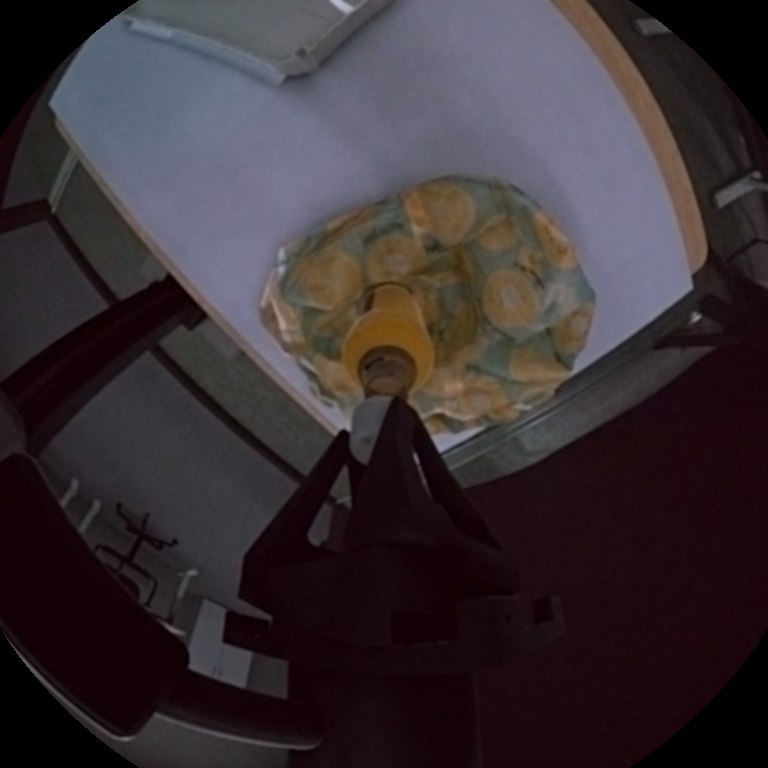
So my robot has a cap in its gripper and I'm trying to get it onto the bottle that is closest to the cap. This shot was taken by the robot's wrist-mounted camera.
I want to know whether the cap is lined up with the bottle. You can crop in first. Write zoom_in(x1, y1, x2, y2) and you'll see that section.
zoom_in(330, 360, 440, 470)
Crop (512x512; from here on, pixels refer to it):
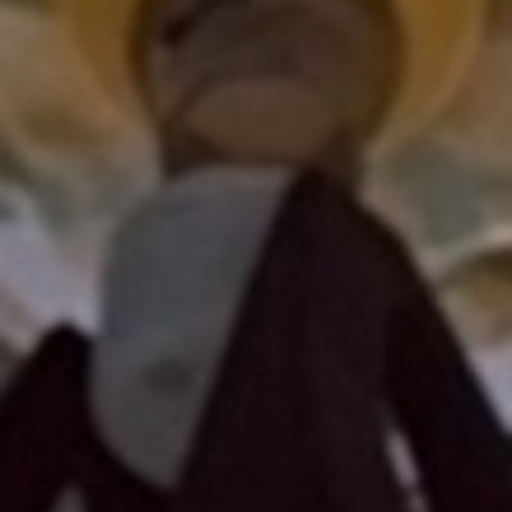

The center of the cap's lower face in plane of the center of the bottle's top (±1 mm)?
no
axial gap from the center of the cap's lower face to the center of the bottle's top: 21.1 mm

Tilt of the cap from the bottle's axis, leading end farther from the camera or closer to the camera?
closer

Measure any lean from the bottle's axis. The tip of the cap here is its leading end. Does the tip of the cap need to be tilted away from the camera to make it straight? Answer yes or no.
yes
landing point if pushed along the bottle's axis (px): [258, 160]
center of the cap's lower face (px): [251, 274]
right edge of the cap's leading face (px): [401, 280]
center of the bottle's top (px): [261, 158]

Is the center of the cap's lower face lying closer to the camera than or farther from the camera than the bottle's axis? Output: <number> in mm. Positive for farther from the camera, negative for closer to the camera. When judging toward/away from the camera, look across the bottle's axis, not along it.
0.3
